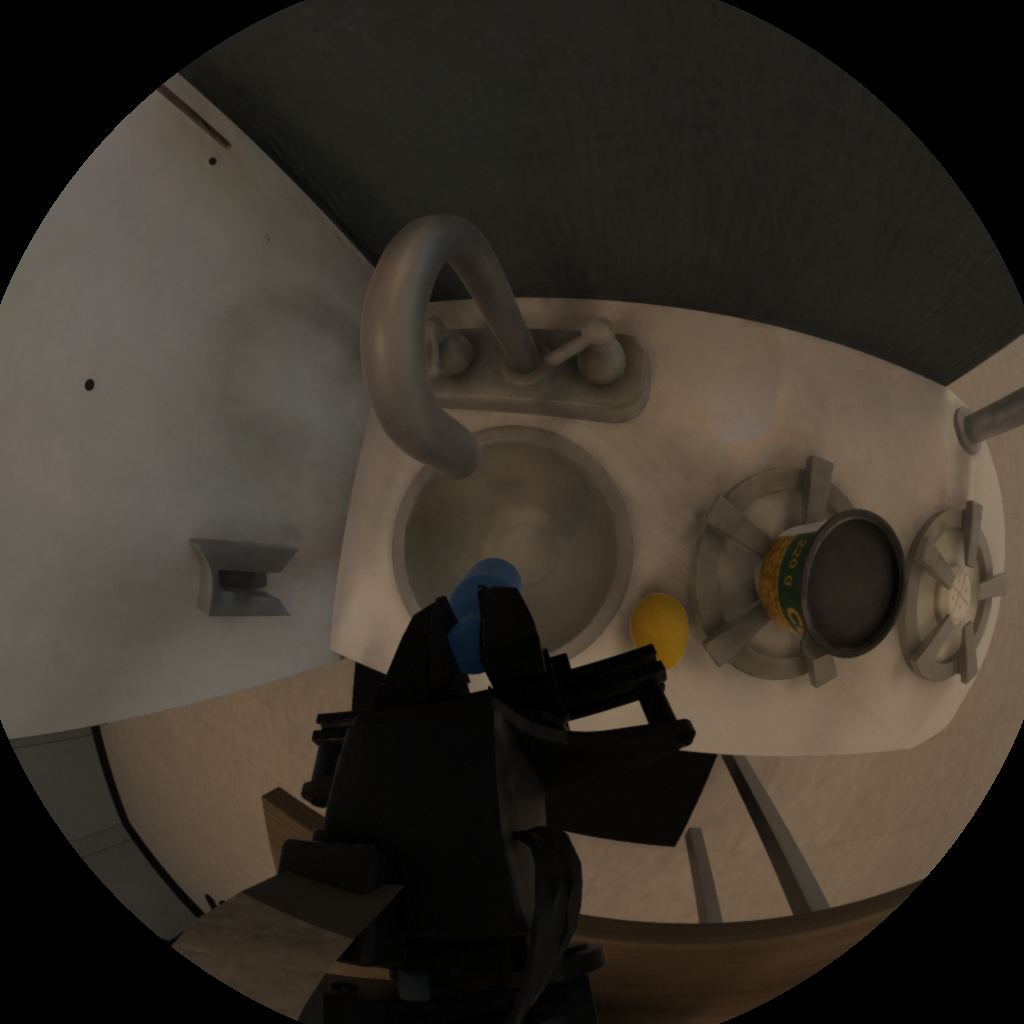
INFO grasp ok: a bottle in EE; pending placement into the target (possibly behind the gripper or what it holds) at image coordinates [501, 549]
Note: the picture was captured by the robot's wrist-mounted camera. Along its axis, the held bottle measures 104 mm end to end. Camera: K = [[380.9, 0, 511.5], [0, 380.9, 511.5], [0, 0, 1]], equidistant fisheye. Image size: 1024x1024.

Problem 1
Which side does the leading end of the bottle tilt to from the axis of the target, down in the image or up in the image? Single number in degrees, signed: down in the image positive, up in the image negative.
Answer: -8
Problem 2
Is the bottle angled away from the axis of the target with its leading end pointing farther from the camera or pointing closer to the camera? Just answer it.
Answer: farther
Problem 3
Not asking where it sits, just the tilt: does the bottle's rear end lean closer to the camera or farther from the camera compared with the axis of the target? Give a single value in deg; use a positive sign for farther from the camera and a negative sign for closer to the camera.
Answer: -13
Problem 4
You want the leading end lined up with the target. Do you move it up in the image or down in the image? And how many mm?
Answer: up, 20.9 mm
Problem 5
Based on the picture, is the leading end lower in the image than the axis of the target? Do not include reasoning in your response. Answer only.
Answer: yes
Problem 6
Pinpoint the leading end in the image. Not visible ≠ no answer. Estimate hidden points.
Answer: (493, 585)
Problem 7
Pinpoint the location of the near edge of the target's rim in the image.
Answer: (615, 535)
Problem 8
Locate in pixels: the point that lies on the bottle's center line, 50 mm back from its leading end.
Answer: (486, 607)
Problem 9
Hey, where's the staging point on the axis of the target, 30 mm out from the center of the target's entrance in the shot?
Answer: (485, 548)
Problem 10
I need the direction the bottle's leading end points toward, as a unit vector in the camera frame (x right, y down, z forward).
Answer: [0.02, 0.00, 1.00]
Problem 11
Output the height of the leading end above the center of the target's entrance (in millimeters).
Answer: 18.3 mm
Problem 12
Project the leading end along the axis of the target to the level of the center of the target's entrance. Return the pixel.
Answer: (502, 583)
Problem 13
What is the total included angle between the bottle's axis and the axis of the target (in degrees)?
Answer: 15°
